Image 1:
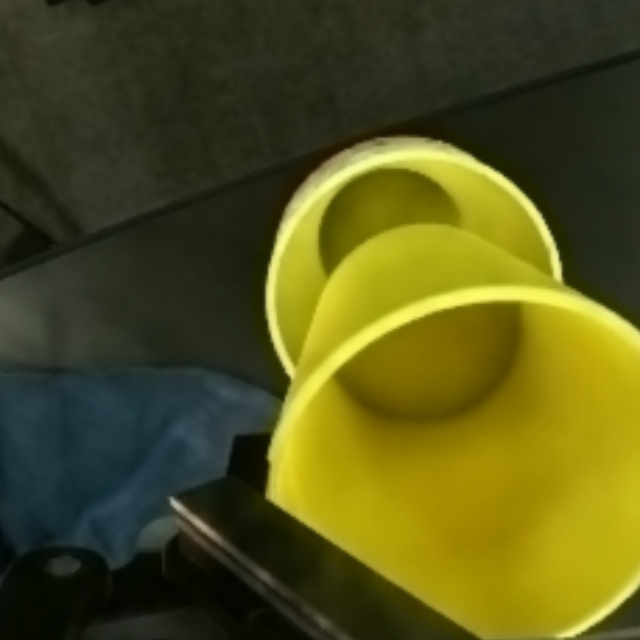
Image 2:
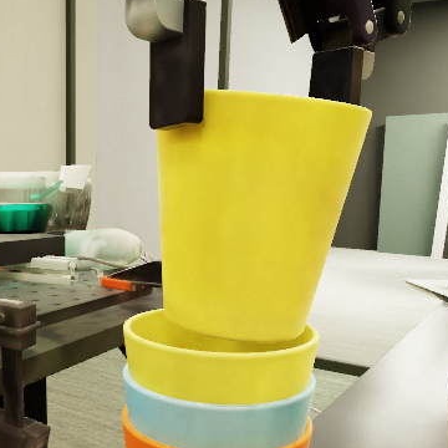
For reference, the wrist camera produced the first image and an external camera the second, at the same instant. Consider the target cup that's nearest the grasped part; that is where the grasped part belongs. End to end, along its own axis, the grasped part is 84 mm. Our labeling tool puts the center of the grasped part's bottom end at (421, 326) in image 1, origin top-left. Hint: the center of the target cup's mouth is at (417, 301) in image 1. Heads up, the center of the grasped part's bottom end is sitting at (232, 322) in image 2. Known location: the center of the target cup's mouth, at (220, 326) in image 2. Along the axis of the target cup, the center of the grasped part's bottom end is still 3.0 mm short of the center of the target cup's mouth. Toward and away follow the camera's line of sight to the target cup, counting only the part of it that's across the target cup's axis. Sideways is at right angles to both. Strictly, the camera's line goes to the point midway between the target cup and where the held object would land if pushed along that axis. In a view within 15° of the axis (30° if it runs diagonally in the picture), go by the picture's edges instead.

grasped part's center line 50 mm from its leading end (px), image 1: (454, 414)
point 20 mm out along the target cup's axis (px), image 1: (426, 323)
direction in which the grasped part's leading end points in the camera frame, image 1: [-0.05, -0.39, 0.92]
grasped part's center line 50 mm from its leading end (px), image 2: (248, 196)
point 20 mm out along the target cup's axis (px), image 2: (222, 278)
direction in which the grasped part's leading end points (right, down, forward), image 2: [-0.10, 0.97, 0.23]
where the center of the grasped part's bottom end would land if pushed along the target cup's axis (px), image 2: (232, 329)
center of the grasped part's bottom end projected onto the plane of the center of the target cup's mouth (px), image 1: (420, 323)
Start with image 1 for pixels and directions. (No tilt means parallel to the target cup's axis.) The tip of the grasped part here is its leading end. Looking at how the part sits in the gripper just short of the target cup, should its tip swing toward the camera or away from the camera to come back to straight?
Its tip should swing 4.6° away from the camera.
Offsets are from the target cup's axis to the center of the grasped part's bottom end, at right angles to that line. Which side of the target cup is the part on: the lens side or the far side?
the far side
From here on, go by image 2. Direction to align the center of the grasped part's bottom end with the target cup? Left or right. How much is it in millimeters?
left, 5 mm
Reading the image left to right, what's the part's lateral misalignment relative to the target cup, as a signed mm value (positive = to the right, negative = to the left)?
+5 mm
